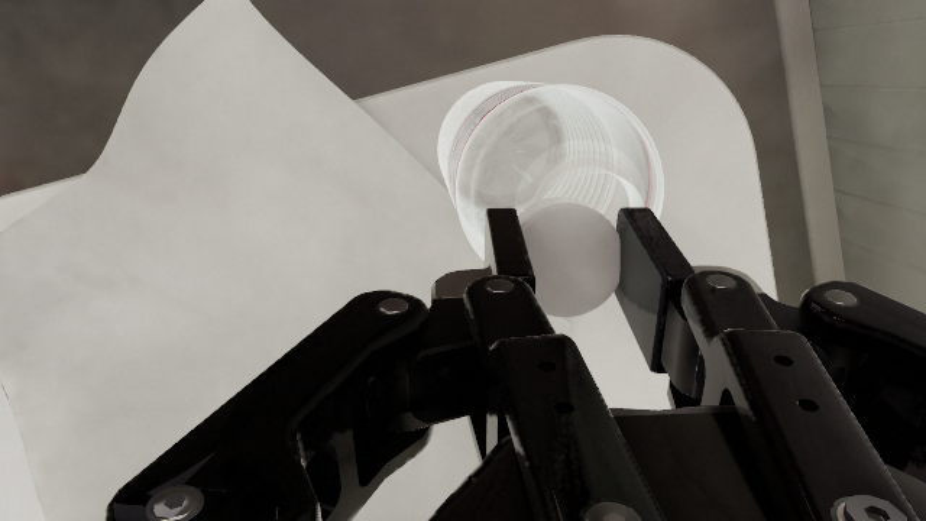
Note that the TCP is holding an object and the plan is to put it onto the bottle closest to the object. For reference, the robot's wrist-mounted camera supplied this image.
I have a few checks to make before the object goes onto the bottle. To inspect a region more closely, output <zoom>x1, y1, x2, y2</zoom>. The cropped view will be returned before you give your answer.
<zoom>410, 30, 730, 350</zoom>
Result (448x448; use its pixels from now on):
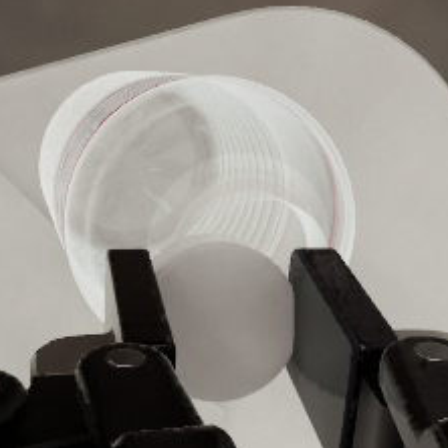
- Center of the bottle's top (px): x=246, y=254
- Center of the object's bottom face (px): x=207, y=311
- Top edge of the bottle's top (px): x=250, y=177
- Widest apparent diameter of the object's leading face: 157 px
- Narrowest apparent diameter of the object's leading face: 152 px
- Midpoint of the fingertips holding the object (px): x=215, y=300
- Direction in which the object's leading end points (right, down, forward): [-0.03, -0.17, 0.99]
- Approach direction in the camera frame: [-0.08, -0.25, 0.96]
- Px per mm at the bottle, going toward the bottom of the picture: 5.2
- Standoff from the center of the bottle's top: 15.0 mm
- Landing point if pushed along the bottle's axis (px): x=191, y=292

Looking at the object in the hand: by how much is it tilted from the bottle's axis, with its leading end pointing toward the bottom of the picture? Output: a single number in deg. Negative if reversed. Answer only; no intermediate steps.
5

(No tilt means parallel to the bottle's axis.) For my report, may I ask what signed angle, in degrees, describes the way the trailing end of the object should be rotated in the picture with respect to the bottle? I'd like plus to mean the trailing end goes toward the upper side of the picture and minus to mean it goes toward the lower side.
-5°

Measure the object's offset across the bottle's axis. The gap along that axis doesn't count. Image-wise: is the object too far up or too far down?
Too far down

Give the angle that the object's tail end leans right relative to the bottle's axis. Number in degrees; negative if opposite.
-3
